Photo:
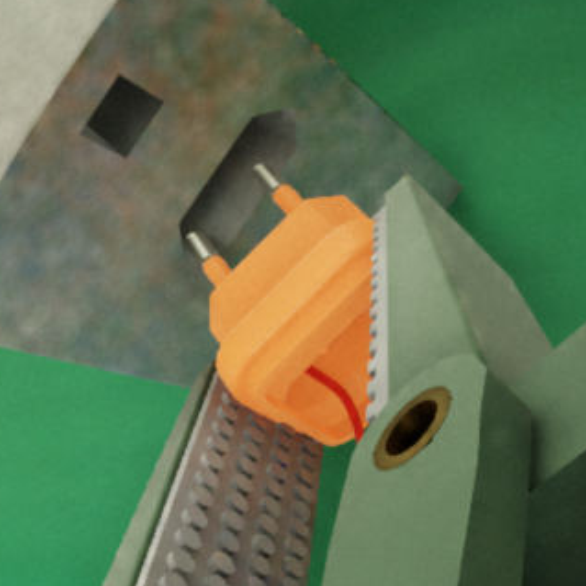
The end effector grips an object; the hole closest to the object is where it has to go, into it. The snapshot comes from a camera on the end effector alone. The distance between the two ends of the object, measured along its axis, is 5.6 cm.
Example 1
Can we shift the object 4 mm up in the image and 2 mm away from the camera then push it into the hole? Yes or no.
No. Swing the object's rear end 7° up in the image and 7° away from the camera, pivoting on its leading end. Then make that move, and guide it straight in.
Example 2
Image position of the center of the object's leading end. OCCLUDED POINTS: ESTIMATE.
(225, 203)
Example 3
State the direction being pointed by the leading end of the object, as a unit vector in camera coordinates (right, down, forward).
[-0.52, -0.64, 0.56]
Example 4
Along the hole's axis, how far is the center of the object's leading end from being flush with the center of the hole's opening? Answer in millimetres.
2 mm
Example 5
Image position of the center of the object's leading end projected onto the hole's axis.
(246, 190)
